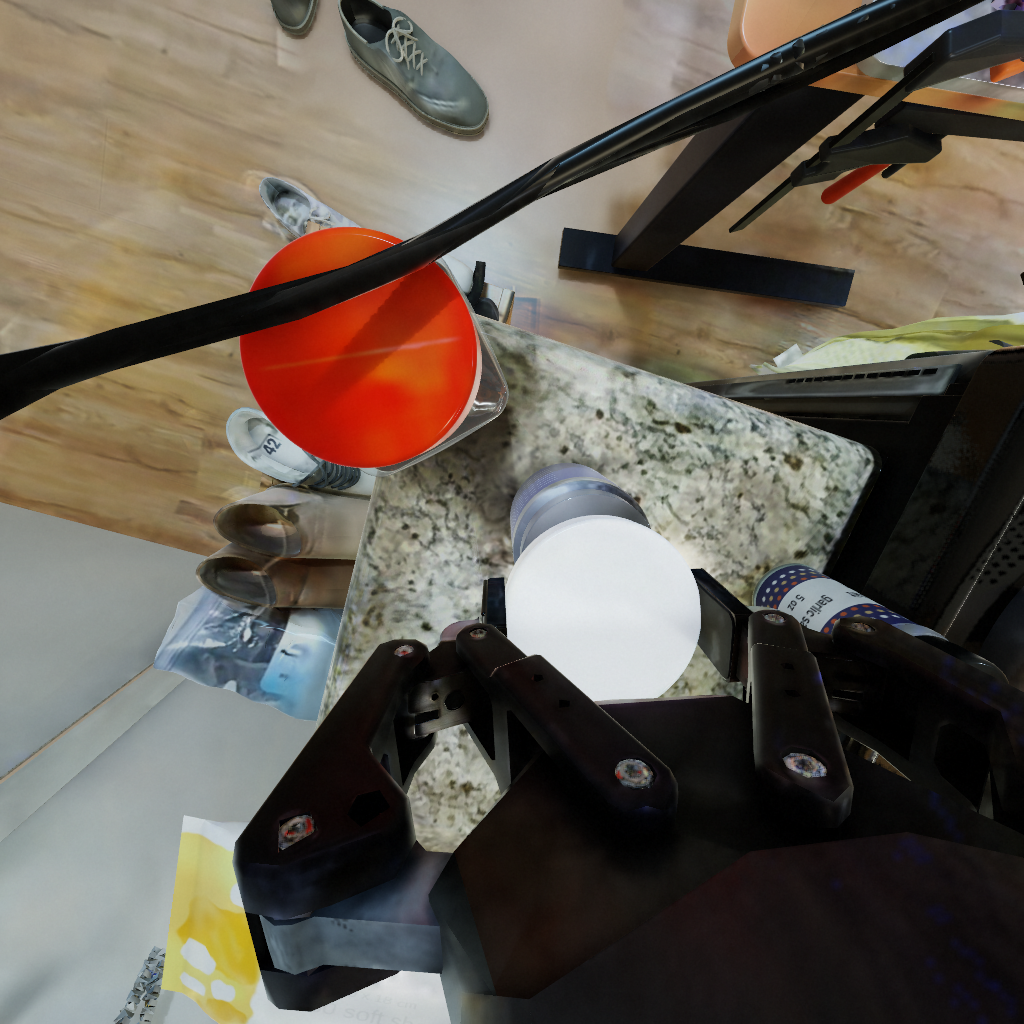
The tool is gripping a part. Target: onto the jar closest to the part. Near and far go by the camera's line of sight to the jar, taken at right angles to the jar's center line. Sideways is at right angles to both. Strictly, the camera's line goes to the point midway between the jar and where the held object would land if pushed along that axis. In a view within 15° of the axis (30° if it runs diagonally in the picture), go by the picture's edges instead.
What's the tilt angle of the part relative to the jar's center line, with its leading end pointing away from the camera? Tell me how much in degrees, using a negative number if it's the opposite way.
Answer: +10
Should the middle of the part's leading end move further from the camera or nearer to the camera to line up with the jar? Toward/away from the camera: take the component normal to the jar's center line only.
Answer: nearer
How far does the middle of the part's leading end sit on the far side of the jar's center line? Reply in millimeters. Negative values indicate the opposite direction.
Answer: +2
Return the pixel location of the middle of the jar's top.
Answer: (589, 561)
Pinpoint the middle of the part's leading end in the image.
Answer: (596, 609)
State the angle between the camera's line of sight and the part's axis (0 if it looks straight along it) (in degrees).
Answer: 18
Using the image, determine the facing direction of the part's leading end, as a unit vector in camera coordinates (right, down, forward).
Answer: [-0.01, -0.05, 1.00]
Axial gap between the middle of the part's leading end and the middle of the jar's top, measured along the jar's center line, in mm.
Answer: 36 mm
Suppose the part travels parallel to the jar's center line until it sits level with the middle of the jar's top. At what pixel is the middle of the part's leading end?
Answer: (578, 571)
